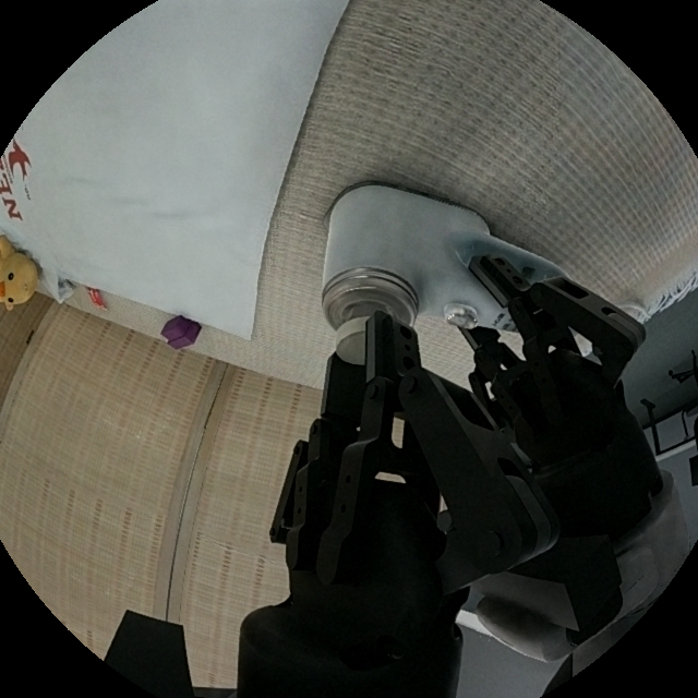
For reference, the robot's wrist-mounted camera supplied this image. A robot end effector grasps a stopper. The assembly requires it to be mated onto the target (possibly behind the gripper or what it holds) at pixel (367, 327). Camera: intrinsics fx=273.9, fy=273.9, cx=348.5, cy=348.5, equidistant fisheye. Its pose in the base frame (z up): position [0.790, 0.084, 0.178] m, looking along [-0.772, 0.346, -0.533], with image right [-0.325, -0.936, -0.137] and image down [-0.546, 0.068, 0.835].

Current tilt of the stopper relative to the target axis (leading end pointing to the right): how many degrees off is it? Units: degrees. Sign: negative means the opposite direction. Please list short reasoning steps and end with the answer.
Leading end at (364, 336)
10 mm back along its center line: (366, 352)
If it were straight, that would be at (362, 352)
The difference has a component of 4.0 px to the right
At about 2.03 px/mm, that's 4.0 / 2.03 = 2.0 mm
Its rear end leans asin(2.0 / 10) = 12° that way, so its leading end points to the left
Answer: -12

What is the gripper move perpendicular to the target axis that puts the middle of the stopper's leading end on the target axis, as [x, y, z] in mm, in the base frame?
[-2.9, 0.3, 0.0]

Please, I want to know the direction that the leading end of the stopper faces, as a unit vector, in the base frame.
[0.02, 0.20, -0.98]

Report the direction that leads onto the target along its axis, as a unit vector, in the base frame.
[0.00, 0.00, -1.00]

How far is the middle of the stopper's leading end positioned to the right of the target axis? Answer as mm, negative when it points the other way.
-0.8

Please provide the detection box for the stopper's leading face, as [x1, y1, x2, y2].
[335, 316, 393, 352]

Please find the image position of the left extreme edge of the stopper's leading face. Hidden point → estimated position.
(335, 337)

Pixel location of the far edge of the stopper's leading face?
(362, 352)

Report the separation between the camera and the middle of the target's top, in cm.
14.8 cm

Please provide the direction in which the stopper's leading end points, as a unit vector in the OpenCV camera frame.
[-0.06, -0.82, 0.57]

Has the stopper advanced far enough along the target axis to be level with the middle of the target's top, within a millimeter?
no

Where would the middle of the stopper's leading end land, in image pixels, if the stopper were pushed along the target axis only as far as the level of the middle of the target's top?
(366, 324)

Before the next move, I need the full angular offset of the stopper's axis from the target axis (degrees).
12
